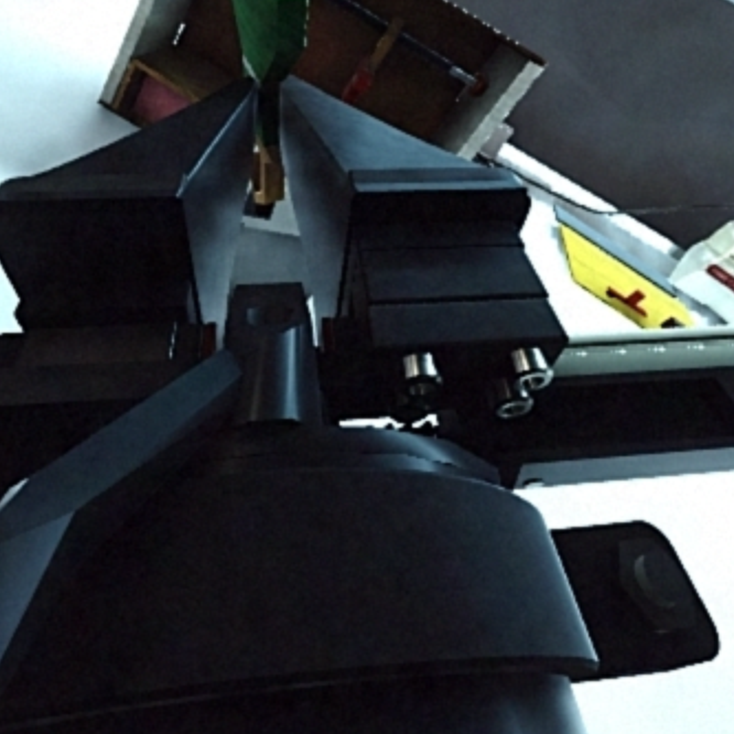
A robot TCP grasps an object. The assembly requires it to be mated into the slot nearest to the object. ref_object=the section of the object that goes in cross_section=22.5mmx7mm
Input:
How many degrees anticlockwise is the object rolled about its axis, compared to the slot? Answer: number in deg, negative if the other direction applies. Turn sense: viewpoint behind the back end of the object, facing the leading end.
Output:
+33
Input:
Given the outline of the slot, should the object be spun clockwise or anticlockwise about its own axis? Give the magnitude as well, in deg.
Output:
33° clockwise
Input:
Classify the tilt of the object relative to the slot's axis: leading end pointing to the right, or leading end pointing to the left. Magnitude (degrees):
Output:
0°
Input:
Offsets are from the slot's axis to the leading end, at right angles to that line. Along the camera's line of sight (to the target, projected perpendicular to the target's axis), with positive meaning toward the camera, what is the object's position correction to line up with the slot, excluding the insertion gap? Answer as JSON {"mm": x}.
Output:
{"mm": -11.2}
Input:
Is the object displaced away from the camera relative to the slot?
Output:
No
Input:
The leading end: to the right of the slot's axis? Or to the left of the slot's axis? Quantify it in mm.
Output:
0.2 mm left
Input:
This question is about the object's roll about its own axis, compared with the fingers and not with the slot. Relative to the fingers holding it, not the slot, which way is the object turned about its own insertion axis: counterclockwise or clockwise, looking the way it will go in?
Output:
Counterclockwise
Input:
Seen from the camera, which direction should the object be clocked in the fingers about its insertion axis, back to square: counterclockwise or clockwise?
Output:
clockwise
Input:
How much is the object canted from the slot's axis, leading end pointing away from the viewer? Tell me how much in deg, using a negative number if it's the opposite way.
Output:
+1
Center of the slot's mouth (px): (265, 189)
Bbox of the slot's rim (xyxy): [242, 165, 285, 216]
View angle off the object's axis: 42°
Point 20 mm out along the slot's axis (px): (264, 149)
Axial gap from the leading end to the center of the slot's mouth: 5.8 mm
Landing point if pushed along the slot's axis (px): (264, 212)
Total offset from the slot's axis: 11.3 mm
